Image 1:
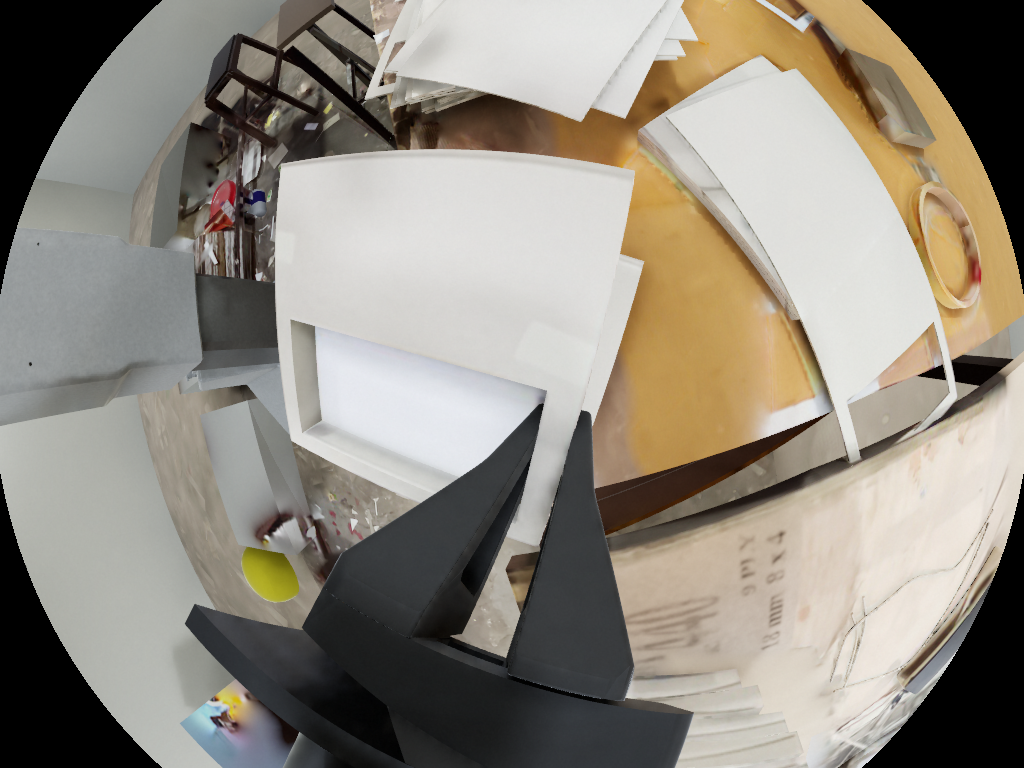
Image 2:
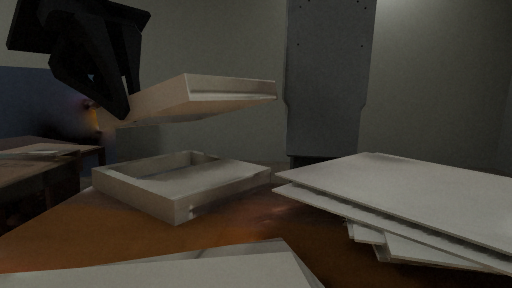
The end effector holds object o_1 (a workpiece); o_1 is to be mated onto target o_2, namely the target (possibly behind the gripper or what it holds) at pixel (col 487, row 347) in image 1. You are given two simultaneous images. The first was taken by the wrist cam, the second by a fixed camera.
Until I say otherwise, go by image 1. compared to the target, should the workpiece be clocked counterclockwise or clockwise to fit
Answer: clockwise

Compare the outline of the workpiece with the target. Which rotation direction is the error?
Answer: Counterclockwise

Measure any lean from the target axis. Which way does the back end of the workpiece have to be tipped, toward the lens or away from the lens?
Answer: Toward the lens

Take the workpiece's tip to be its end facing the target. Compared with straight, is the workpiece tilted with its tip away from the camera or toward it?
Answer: It's tilted with its tip toward the camera.

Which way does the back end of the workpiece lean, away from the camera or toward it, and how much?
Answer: Away from the camera, 4 degrees.

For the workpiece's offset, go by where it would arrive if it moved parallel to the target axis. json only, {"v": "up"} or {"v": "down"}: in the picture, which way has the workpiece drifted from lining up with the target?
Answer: {"v": "up"}

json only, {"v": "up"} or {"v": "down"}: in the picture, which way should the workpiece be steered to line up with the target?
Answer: {"v": "down"}

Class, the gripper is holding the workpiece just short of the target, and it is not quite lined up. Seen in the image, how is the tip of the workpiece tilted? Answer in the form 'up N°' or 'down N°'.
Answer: up 15°

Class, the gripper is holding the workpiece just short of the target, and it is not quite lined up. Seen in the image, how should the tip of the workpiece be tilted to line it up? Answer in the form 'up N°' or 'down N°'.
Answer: down 15°

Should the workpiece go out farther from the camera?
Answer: No
